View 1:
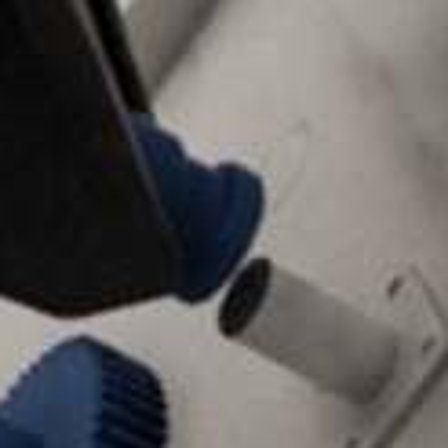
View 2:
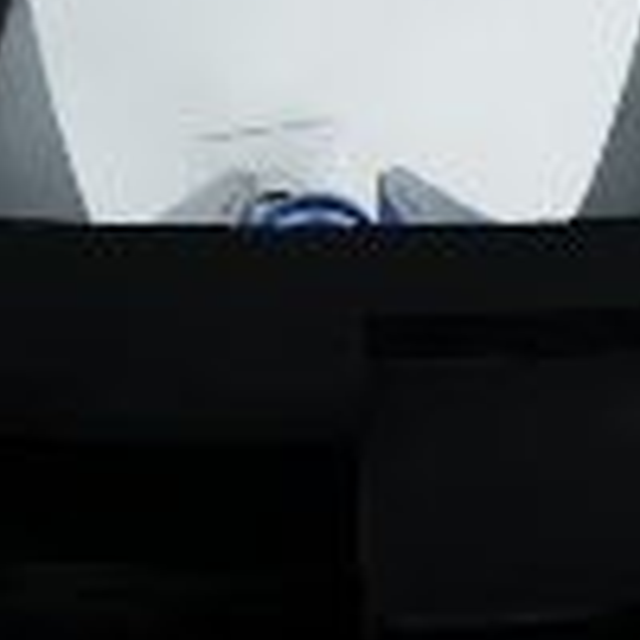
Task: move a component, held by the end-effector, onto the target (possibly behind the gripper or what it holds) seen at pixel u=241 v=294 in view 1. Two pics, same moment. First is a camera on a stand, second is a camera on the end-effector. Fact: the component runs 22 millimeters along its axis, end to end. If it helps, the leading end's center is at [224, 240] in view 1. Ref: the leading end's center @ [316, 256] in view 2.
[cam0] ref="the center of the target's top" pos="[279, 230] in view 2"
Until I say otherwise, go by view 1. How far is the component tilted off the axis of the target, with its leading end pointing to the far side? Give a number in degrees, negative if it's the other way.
1
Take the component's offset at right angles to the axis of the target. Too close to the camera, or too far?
Too far.
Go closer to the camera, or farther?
Closer.
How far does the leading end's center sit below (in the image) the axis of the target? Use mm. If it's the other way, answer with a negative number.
-3.7
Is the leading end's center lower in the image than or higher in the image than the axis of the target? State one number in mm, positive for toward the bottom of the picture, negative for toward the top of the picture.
-3.7
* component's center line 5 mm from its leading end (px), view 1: [180, 217]
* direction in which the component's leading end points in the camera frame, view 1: [0.86, 0.47, 0.21]
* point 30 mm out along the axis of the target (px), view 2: [283, 293]
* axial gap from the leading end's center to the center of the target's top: 3.2 mm
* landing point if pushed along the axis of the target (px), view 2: [315, 250]
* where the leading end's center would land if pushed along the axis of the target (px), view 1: [252, 256]
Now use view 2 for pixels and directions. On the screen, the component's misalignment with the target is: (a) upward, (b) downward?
(b) downward
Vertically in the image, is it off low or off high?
Low
